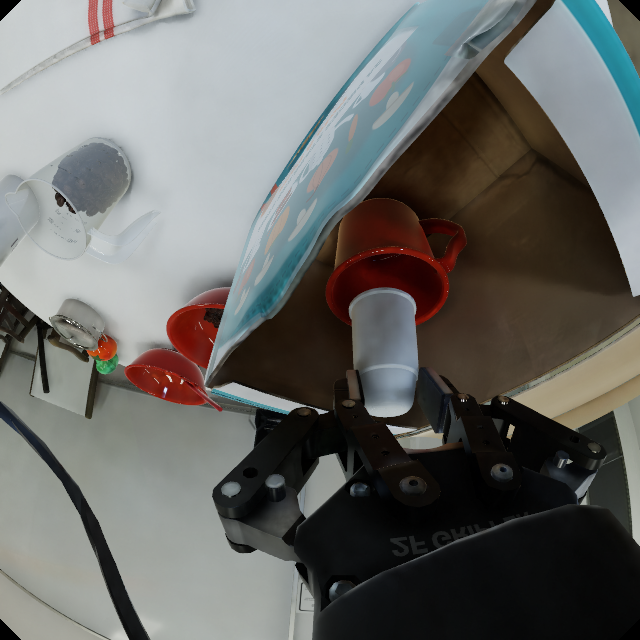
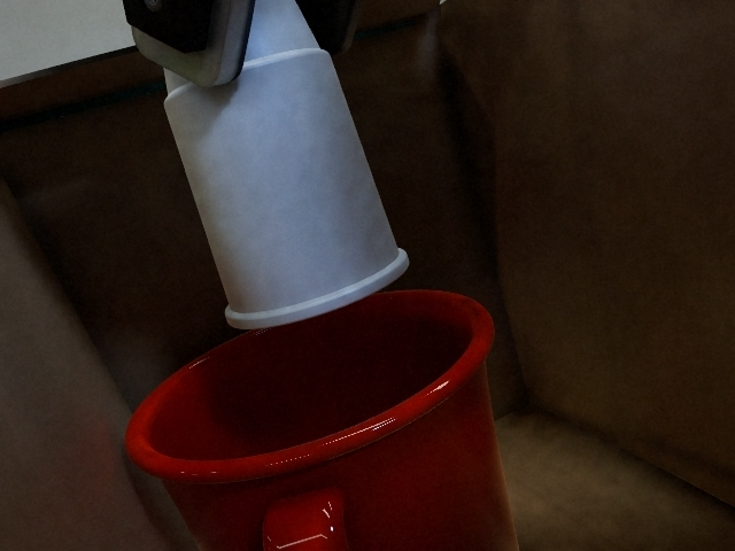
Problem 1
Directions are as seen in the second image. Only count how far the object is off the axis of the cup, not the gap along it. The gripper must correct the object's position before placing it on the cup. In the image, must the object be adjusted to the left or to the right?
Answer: To the left
